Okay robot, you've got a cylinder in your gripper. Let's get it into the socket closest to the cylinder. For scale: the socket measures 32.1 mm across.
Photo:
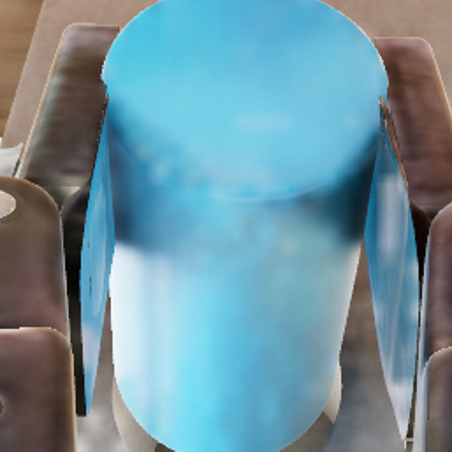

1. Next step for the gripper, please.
Swing the cylinder's tail end 9° left and 3° to the near side, pivoting on its leading end. Shift the cylinder 0.6 mm left and 1.7 mm to the near side. Then guide it straight in.

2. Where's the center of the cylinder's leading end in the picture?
[224, 360]

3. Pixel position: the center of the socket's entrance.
[225, 383]

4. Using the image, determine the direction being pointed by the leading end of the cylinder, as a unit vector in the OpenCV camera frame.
[-0.02, 0.69, 0.73]

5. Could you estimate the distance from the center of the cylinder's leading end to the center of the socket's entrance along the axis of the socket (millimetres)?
3.6

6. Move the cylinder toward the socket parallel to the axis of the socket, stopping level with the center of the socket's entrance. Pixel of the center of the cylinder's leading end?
[227, 371]

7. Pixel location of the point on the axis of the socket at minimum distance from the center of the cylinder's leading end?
[223, 372]

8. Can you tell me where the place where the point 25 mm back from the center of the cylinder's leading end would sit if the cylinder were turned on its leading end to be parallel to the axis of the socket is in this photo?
[203, 274]
